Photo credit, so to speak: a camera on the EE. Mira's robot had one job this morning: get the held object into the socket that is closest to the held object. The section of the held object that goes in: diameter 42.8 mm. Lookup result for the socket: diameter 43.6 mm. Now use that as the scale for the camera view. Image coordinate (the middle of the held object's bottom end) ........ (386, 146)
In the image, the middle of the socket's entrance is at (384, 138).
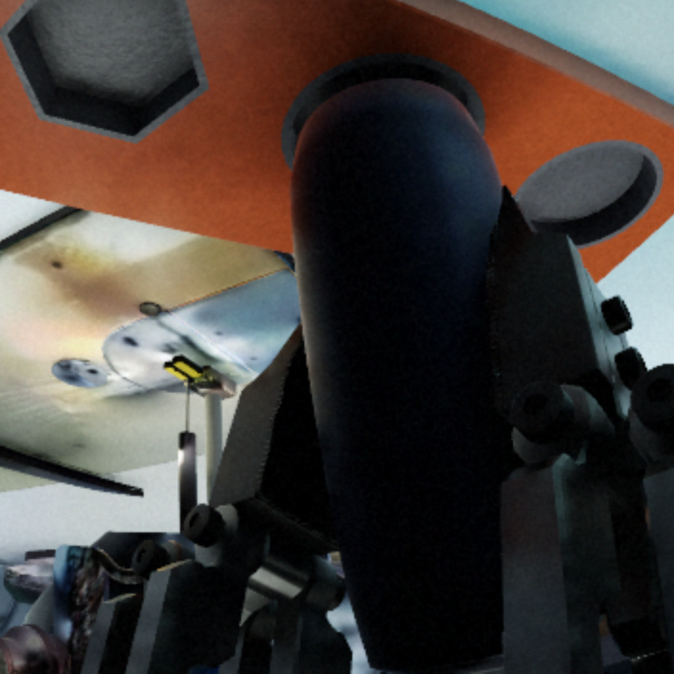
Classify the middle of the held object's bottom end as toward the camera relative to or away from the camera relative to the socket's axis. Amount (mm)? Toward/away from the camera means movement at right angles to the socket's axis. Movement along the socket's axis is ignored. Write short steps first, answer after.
Leading end at (386, 146), socket at (384, 138)
Gap along the axis ≈ 5.2 mm
Pushed straight in, it lands at (383, 131)
Its miss has a component of 7.4 px toward the camera
Scale that way ≈ 3.16 px/mm
Offset = 7.4 / 3.16 = 2.3 mm
Answer: 2.3 mm toward
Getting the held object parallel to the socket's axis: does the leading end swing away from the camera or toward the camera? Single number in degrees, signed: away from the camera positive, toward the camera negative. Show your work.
If it were straight, the held object would be seen about 44° from end-on
It's seen about 44° from end-on
Its rear end leans 44 - 44 = 0°
Answer: 0
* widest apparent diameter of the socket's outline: 187 px
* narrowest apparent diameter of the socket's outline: 137 px
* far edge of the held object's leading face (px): (397, 204)
